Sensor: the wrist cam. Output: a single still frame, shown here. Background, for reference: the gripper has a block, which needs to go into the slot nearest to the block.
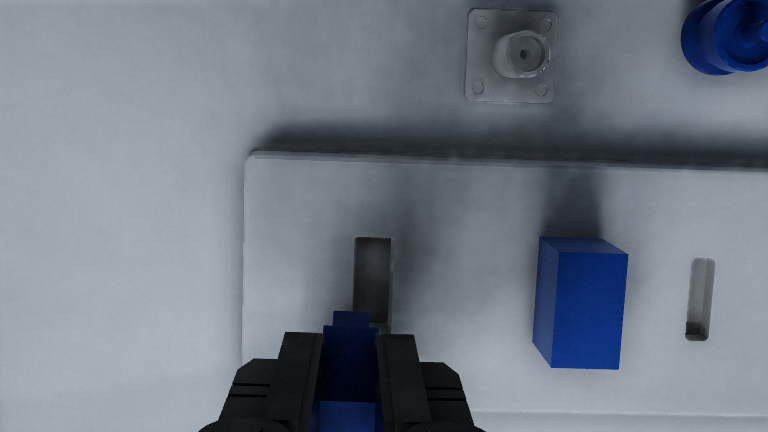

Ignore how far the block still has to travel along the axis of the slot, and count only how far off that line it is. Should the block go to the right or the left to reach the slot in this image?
The right
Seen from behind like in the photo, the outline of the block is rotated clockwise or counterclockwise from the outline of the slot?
clockwise
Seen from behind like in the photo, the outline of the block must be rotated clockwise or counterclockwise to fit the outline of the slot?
counterclockwise
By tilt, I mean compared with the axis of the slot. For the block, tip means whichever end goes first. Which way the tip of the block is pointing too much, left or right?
It points too much to the right.
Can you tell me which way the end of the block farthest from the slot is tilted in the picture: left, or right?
Left
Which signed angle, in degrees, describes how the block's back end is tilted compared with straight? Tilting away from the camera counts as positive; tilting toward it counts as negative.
+10°
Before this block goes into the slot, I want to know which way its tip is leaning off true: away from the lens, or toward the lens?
Toward the lens
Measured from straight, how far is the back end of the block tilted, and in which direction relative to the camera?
10°, away from the camera
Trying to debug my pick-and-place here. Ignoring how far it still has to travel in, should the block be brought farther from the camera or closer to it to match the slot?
Closer
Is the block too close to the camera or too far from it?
Too far
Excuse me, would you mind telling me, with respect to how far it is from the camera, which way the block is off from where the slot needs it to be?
Too far from the camera
